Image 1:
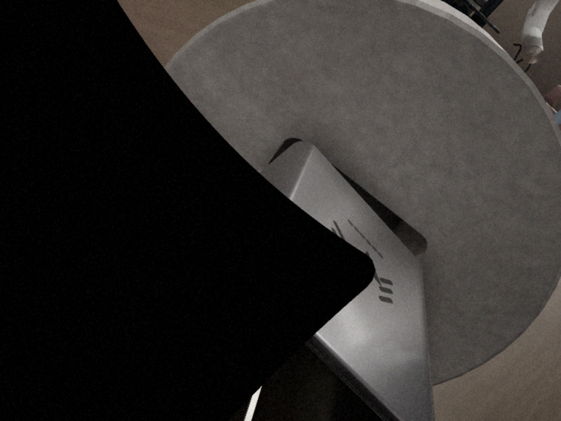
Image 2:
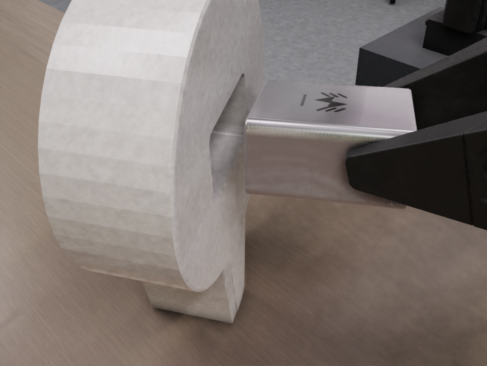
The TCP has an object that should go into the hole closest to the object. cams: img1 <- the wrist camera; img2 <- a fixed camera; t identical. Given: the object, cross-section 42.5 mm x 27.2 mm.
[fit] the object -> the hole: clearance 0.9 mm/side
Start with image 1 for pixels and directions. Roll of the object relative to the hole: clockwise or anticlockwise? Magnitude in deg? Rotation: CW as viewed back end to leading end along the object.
11° clockwise
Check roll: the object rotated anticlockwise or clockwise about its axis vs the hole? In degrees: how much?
11° clockwise
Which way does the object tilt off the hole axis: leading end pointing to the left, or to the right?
Left
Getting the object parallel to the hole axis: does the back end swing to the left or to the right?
Left
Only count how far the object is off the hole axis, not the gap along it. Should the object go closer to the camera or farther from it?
Farther
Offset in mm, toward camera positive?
3.2 mm
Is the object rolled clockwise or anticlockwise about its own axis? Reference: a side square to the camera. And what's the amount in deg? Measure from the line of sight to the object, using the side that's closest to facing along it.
36° clockwise
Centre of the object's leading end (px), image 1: (323, 235)
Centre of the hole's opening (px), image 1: (326, 228)
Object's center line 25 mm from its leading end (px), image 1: (307, 299)
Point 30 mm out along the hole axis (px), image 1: (301, 295)
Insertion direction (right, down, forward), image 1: [0.25, -0.42, 0.87]
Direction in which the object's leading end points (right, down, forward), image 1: [0.20, -0.44, 0.88]
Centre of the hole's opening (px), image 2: (230, 135)
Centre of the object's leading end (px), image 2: (256, 133)
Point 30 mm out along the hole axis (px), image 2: (312, 146)
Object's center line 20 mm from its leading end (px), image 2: (313, 138)
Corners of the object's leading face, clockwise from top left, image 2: (266, 77), (266, 143), (243, 197), (242, 121)
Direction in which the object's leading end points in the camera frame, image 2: [-0.98, -0.10, 0.19]
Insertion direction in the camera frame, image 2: [-0.97, -0.14, 0.21]
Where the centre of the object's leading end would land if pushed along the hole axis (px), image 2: (228, 130)
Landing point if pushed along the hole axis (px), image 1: (330, 217)
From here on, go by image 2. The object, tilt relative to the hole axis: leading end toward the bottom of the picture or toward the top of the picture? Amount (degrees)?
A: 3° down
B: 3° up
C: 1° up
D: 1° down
A
